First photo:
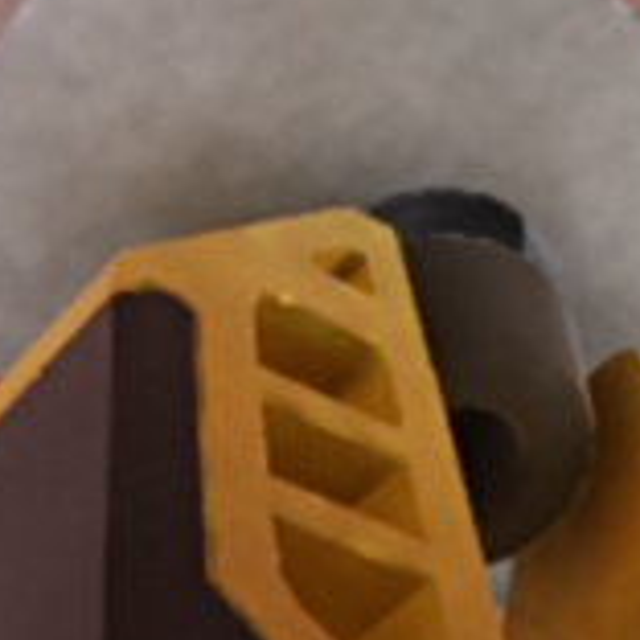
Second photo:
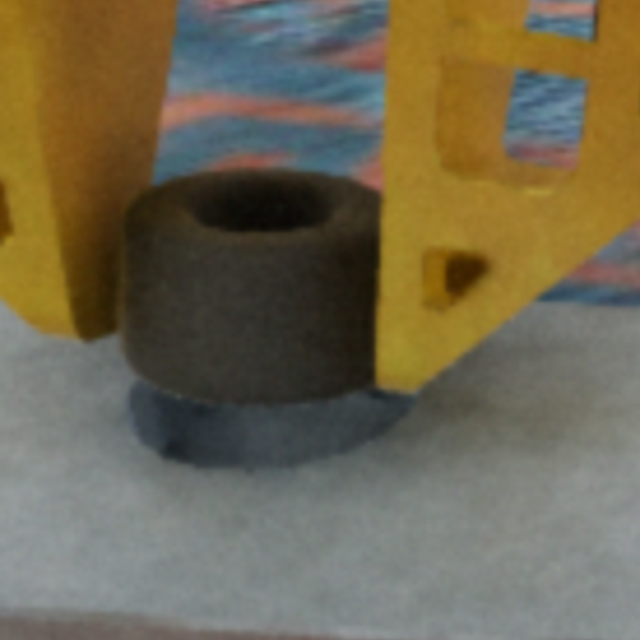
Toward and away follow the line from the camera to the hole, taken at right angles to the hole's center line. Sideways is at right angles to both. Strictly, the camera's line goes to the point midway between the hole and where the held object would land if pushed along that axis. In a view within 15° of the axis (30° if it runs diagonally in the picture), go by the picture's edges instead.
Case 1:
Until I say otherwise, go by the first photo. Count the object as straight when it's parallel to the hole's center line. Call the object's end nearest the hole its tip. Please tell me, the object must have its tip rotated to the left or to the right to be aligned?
To the left.
